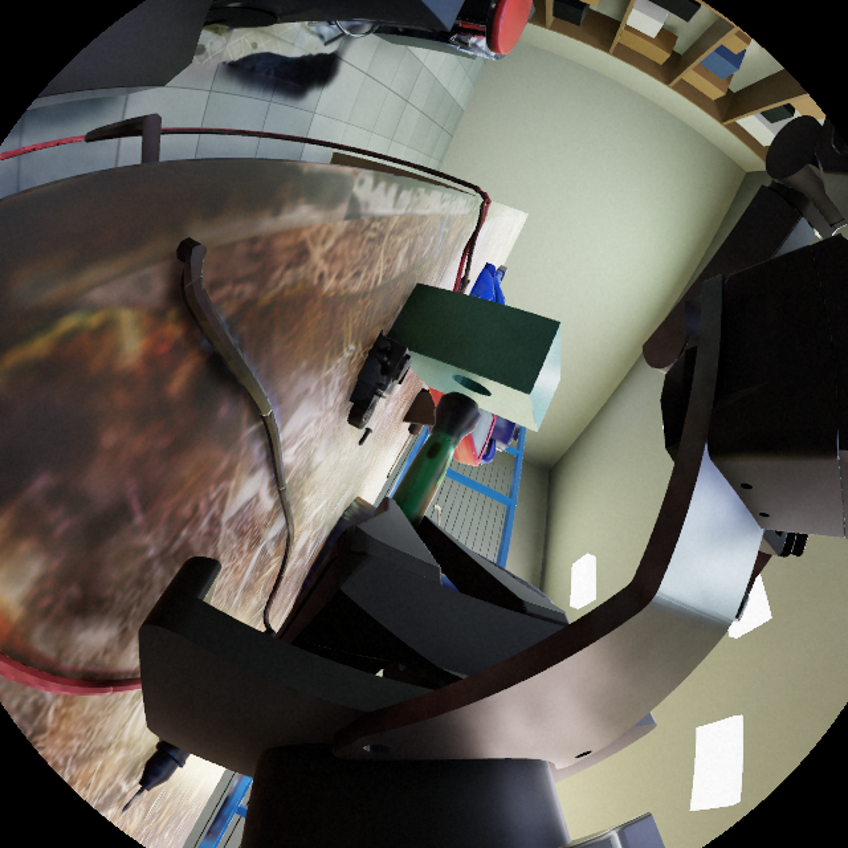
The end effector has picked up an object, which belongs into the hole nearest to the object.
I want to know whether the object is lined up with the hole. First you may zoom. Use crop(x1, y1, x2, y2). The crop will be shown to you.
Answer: crop(300, 280, 580, 560)
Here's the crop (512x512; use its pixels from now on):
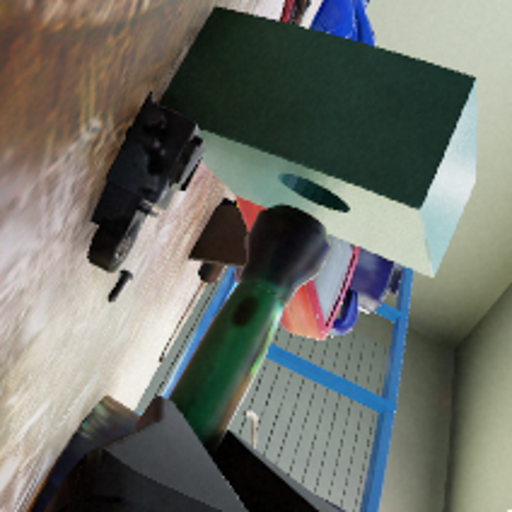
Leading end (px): (301, 219)
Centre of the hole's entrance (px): (313, 193)
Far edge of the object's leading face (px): (297, 227)
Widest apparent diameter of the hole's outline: 81 px
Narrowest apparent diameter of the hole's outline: 19 px
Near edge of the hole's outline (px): (318, 184)
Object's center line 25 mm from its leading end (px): (251, 312)
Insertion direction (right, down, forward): [0.45, -0.89, 0.07]
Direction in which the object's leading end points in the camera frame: [0.47, -0.87, 0.17]
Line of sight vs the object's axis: 73.6°
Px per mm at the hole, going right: 3.9
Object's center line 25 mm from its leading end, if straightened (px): (253, 314)
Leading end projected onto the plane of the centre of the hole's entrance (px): (319, 181)

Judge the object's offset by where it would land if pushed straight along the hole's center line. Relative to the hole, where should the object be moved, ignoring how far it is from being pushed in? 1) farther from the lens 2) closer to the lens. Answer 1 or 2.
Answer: 1

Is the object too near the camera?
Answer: Yes

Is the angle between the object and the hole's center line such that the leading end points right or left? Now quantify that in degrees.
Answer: 1.3° right

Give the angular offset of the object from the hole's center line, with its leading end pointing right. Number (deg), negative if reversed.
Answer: +1.3

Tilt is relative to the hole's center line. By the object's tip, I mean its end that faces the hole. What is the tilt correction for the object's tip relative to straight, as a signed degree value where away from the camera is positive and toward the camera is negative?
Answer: -5.7°

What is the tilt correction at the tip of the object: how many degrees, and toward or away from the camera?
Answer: 5.7° toward the camera
